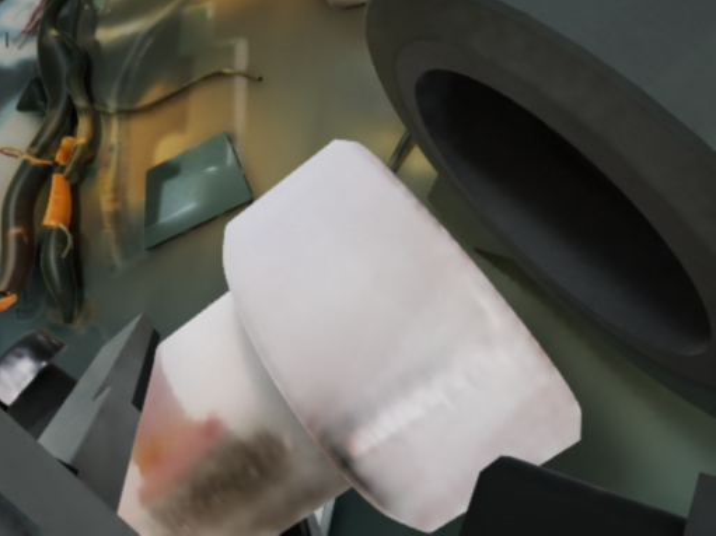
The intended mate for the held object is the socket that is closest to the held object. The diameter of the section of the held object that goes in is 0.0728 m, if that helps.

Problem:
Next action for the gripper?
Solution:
Move the held object 0.3 cm away from the camera. Then push it straight in.

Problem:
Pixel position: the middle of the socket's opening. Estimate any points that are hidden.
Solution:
(529, 205)

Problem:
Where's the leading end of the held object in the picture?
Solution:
(450, 264)

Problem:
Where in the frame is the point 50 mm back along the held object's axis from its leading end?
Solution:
(267, 394)

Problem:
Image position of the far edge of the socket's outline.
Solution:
(499, 228)

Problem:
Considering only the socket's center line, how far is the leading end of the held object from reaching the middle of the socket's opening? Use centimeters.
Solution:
2.1 cm

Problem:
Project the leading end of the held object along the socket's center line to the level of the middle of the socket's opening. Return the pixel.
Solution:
(533, 203)

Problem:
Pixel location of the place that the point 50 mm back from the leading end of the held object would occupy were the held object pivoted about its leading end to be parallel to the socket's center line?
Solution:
(270, 399)

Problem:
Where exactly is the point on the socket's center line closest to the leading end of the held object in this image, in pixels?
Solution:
(449, 265)
